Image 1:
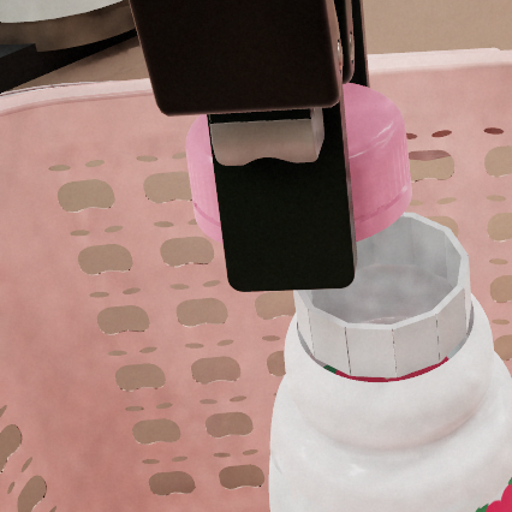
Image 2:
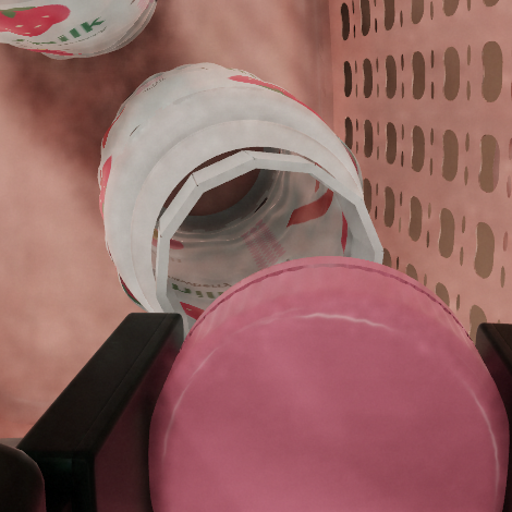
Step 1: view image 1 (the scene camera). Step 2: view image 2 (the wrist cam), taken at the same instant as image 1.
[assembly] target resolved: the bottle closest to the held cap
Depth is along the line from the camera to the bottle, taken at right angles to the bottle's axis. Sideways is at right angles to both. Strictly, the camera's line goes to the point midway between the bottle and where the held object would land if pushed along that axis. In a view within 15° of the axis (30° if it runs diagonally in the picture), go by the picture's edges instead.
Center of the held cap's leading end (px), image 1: (303, 200)
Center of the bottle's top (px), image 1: (380, 267)
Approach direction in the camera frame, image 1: [0.05, 0.76, 0.65]
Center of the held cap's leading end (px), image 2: (328, 409)
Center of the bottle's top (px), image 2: (274, 274)
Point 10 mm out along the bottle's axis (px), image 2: (285, 292)
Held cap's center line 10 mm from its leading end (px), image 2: (329, 449)
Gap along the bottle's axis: 21 mm
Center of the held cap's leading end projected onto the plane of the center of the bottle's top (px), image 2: (298, 351)
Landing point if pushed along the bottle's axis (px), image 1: (315, 283)

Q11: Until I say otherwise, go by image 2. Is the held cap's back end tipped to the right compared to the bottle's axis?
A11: No

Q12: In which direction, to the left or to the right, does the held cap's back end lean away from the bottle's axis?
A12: Left

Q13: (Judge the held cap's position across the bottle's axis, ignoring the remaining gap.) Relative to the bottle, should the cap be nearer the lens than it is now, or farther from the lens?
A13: Nearer

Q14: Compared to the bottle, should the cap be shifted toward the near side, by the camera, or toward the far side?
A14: Toward the near side, 13 mm.

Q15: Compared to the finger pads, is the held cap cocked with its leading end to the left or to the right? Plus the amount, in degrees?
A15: Left, 1°
